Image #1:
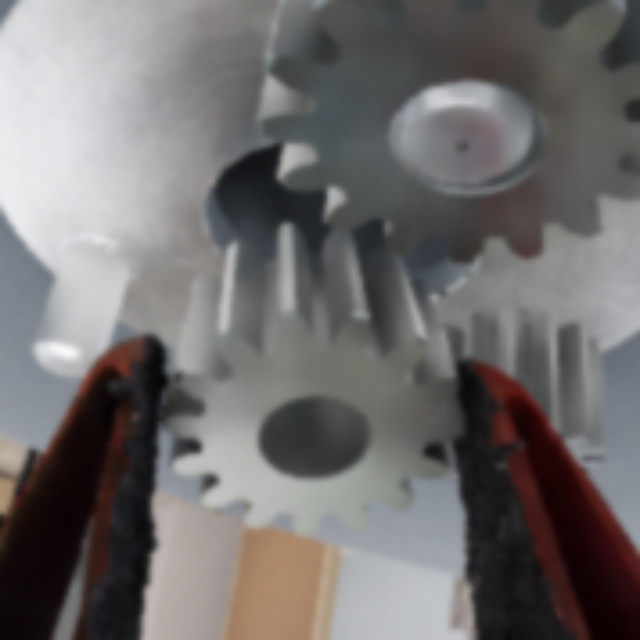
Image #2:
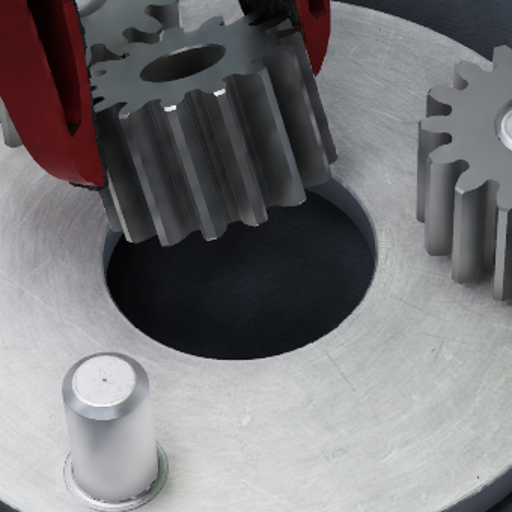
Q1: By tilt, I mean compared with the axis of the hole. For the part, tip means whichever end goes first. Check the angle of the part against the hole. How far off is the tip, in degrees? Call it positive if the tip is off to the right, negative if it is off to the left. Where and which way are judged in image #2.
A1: +13.3°

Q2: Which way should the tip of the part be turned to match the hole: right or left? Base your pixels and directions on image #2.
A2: Left

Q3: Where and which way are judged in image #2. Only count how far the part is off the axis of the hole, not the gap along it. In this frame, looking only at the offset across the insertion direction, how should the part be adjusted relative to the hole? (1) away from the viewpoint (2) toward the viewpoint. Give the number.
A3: 1

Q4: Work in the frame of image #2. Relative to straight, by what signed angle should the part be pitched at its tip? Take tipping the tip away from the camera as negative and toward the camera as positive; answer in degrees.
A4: -25.9°

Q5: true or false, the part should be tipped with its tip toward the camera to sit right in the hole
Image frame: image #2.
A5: false

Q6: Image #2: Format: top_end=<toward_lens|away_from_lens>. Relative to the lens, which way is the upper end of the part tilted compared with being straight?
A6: top_end=away_from_lens

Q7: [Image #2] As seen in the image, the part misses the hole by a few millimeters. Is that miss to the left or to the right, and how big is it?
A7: To the left, 2.1 mm
